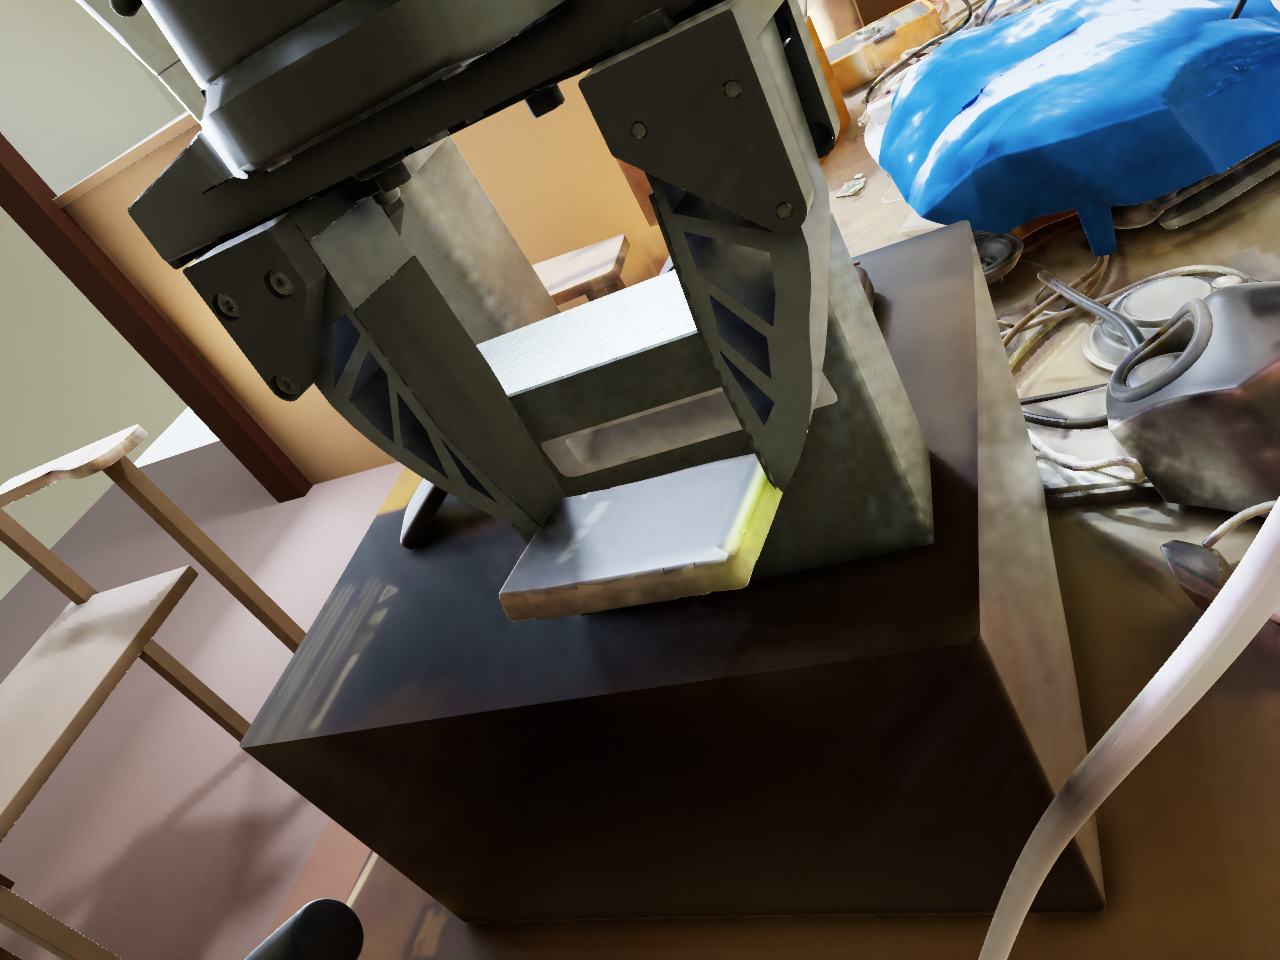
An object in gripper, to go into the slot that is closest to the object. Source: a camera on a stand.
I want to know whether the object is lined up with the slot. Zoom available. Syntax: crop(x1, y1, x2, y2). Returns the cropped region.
crop(560, 230, 970, 640)
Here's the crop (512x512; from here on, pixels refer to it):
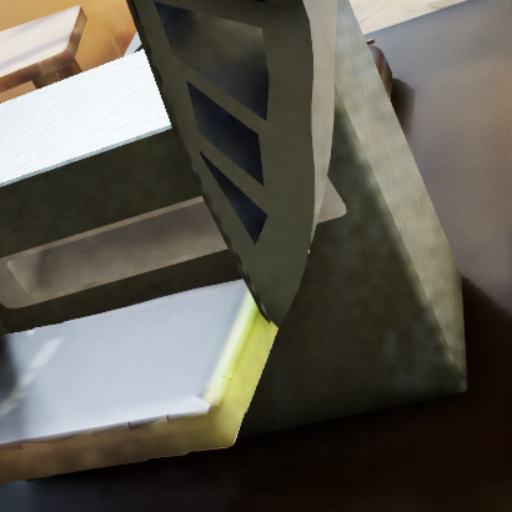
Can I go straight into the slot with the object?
No. Swing the object's tail end 5 degrees right and 5 degrees away from the camera, pivoting on its leading end. Then push it straight in.
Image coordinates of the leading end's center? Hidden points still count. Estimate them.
(131, 317)
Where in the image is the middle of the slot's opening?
(150, 242)
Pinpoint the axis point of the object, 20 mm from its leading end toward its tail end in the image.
(103, 384)
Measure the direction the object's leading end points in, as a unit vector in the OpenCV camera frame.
[0.26, -0.56, 0.79]
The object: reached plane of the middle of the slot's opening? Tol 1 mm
no
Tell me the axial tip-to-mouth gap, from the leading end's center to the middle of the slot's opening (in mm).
22
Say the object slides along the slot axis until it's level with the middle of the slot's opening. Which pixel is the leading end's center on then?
(151, 242)
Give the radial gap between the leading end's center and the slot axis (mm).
0
